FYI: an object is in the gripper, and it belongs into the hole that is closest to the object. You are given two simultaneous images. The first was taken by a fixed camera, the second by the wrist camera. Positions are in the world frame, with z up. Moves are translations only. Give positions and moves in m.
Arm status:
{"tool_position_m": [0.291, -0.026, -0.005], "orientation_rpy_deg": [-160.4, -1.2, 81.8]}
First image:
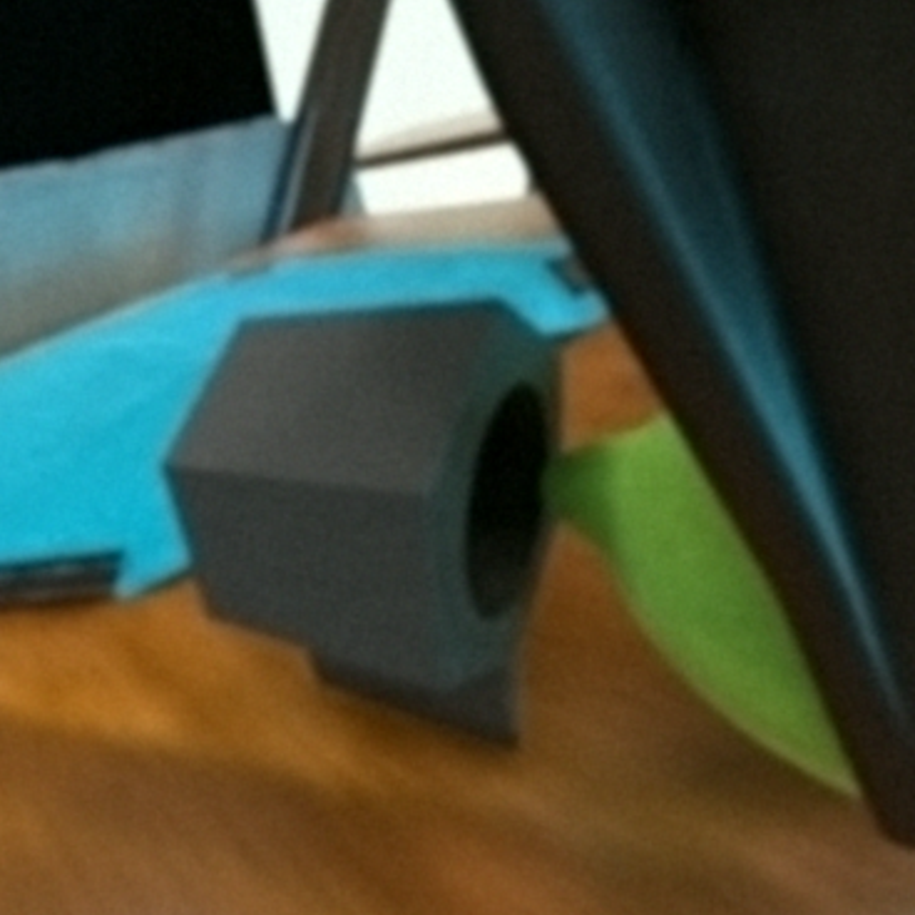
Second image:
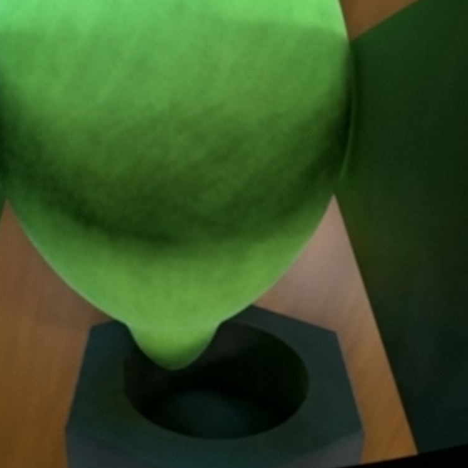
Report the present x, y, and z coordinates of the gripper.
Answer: [0.291, -0.026, -0.005]
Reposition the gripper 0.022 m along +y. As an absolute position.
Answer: [0.291, -0.004, -0.005]
